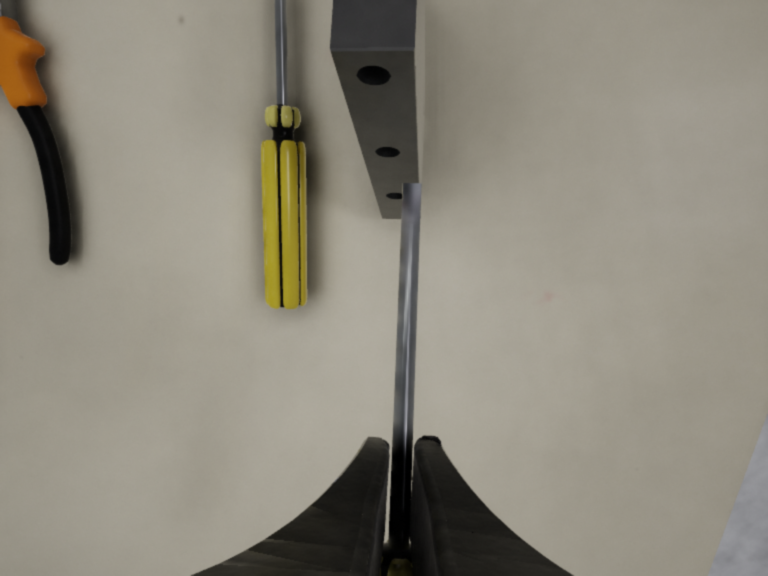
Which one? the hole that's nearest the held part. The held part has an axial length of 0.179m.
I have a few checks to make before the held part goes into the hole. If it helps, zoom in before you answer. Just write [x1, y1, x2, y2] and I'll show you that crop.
[310, 100, 520, 310]
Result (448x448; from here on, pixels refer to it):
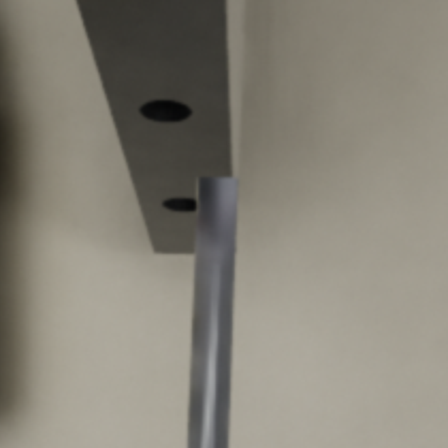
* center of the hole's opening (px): (165, 111)
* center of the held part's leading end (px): (217, 178)
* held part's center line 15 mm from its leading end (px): (213, 295)
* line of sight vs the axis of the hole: 66.1 deg
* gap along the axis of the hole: 8.8 mm
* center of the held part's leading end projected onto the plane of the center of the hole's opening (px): (220, 112)
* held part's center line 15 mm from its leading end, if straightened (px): (213, 295)

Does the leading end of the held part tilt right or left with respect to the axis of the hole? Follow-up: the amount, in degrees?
0.2 deg left

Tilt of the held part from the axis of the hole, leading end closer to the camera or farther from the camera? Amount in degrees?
1.3 deg farther

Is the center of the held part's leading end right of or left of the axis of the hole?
right

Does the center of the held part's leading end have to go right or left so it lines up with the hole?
left
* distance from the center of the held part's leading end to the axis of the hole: 6.9 mm
